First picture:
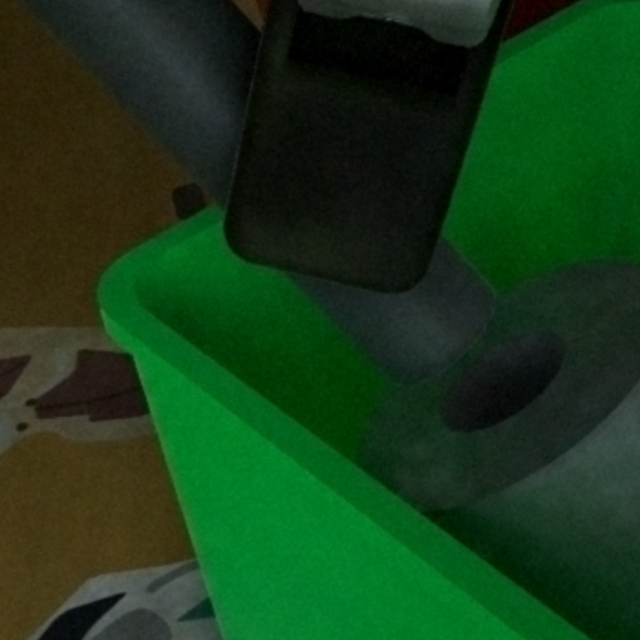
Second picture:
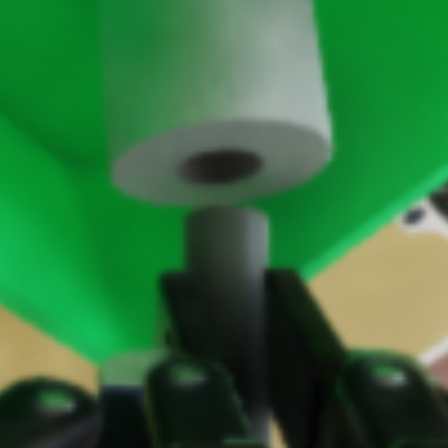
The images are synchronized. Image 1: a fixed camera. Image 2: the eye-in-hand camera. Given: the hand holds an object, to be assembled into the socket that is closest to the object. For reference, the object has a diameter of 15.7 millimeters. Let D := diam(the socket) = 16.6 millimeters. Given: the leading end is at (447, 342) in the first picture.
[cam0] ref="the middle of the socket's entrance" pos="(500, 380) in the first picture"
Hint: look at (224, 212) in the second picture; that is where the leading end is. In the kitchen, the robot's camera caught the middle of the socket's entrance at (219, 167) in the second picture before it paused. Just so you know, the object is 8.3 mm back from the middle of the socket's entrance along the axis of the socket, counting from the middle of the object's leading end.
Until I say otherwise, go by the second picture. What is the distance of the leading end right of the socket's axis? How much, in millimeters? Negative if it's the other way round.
+0.1
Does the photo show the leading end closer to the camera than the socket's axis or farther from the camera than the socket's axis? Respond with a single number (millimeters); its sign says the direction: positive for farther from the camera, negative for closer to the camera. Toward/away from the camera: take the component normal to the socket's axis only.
+2.2
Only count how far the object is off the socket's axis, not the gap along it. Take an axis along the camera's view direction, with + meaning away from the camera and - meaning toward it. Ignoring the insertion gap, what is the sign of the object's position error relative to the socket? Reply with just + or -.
+
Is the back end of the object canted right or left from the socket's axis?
left
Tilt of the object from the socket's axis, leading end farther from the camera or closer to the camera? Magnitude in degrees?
closer, 5°
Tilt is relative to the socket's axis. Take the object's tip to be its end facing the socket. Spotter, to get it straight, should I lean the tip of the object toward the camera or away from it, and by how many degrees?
Away from the camera, 5°
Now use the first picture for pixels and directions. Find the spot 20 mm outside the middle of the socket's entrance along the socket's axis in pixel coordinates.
(406, 255)
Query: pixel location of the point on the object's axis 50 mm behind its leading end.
(138, 16)
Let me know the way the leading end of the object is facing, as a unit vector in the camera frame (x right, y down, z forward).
[0.70, 0.65, 0.29]
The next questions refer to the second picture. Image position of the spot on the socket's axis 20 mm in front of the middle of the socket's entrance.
(229, 268)
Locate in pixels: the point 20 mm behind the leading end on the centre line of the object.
(225, 317)
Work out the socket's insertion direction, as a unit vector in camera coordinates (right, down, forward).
[-0.05, -0.96, 0.29]
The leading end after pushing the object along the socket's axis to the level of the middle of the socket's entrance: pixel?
(220, 172)
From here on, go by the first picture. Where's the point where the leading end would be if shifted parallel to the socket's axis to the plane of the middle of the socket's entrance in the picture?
(485, 392)
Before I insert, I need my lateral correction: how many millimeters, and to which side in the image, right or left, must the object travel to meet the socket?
2.2 mm, right
